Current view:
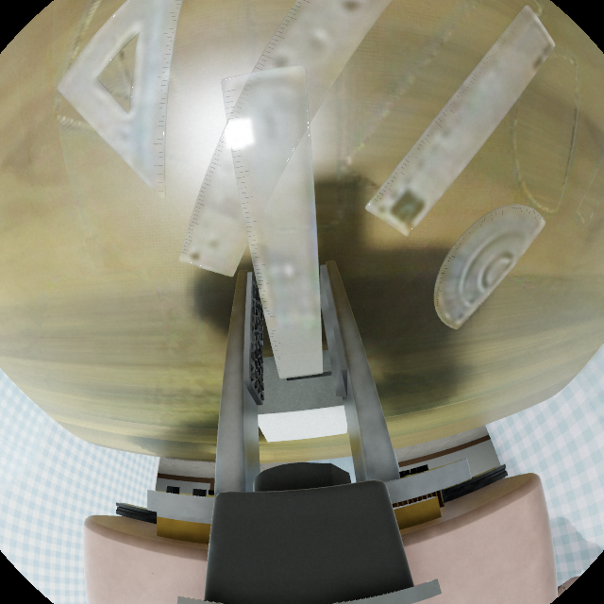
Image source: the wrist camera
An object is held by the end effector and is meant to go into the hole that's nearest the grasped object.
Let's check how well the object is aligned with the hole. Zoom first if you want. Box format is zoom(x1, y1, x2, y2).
zoom(230, 250, 400, 420)
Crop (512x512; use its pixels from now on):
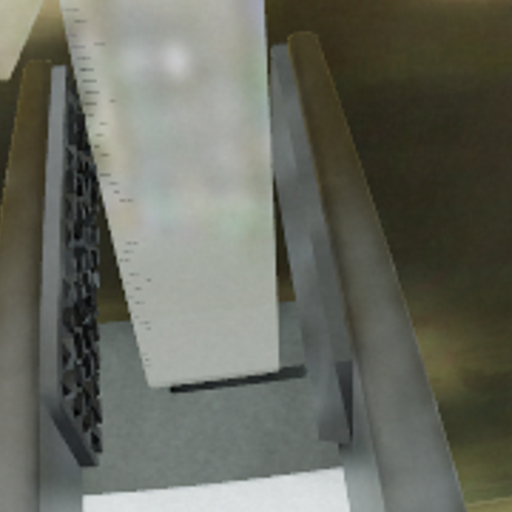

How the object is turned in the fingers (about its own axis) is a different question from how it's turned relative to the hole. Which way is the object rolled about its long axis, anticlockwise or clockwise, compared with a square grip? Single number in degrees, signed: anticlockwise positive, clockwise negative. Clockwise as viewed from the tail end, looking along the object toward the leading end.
0

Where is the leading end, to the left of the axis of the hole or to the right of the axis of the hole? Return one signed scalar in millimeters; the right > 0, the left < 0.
-5.1

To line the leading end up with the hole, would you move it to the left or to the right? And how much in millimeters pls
right, 5.1 mm

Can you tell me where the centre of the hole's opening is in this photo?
[237, 379]

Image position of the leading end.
[213, 379]

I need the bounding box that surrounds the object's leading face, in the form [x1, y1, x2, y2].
[151, 368, 276, 389]

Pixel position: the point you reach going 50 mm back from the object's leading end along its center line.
[190, 211]

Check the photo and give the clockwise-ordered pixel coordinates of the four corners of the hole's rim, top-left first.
[169, 381], [305, 364], [307, 377], [169, 394]

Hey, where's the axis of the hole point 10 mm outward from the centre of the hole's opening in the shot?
[234, 352]

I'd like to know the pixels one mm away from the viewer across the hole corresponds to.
3.8

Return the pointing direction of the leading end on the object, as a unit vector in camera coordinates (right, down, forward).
[0.08, 0.76, 0.65]

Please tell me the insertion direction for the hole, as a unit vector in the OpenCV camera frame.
[0.09, 0.76, 0.65]

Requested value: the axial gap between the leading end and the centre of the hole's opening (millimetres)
1.5 mm

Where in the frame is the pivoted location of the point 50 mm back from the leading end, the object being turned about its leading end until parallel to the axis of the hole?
[187, 212]
